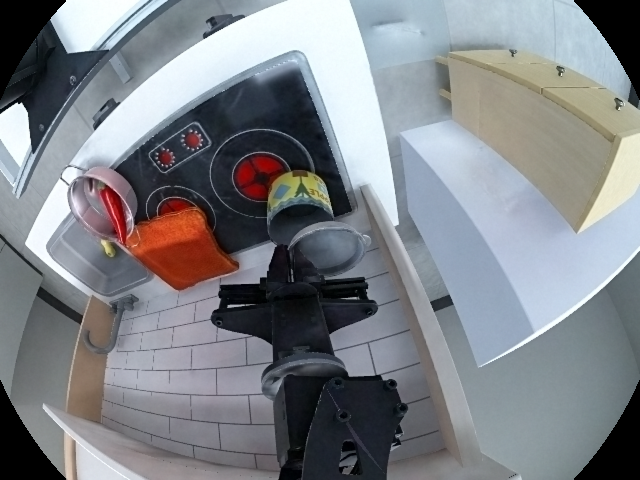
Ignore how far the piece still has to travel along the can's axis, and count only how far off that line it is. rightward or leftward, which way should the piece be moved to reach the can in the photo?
leftward
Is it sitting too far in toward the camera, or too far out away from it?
Too far in toward the camera
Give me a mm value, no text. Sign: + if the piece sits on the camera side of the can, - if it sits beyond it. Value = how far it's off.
5
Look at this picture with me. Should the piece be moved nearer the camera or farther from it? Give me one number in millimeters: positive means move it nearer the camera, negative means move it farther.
-5 mm
